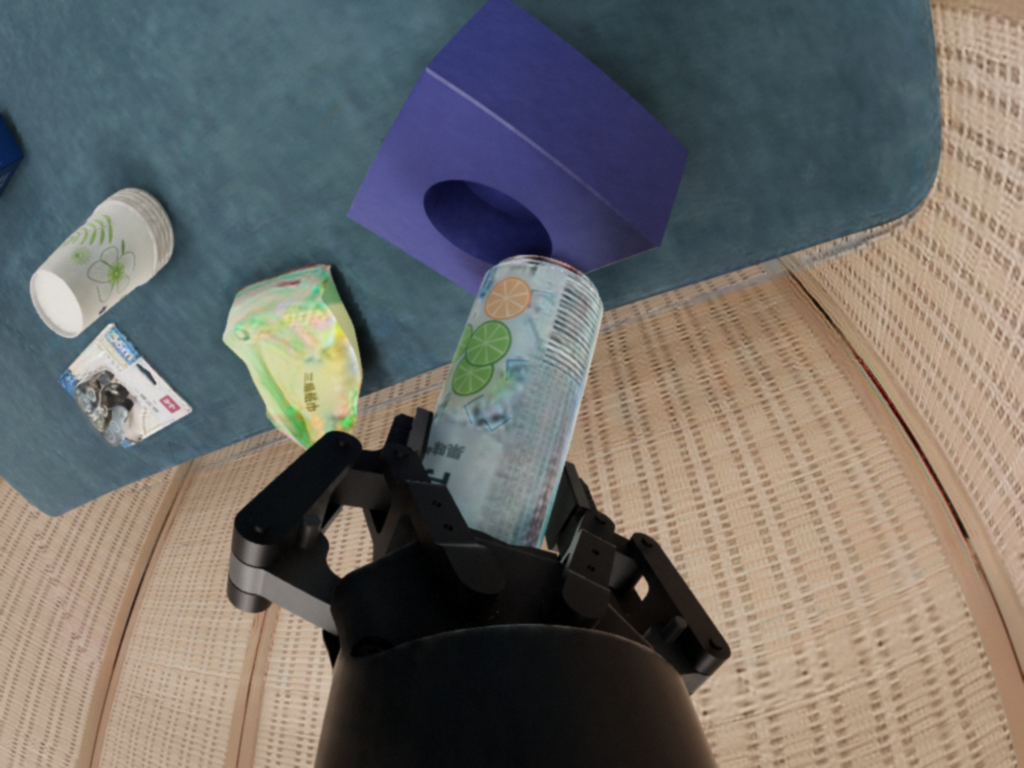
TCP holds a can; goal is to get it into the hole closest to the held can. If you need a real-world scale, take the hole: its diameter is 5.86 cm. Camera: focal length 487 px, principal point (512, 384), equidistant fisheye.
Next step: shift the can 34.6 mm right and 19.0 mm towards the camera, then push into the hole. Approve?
Not yet. That move goes the wrong way. Tilt the can's rear end 5° left and 6° away from the camera, pivoting on its leading end. Shift the can 34.6 mm left and 19.0 mm towards the camera. Then guide it straight in.
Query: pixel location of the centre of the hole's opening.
(486, 228)
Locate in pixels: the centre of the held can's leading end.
(545, 288)
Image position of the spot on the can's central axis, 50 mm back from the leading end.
(514, 388)
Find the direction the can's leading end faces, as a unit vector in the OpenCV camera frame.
[0.28, -0.90, 0.33]
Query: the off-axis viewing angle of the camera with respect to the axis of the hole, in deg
60°
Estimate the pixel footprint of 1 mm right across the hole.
2.4
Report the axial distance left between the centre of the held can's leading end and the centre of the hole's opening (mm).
3.8 mm
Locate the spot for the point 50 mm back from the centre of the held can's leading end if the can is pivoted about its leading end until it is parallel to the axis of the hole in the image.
(501, 387)
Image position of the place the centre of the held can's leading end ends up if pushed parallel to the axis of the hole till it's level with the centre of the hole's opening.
(548, 281)
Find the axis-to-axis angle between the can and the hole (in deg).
8°
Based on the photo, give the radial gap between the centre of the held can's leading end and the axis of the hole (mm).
39.5 mm
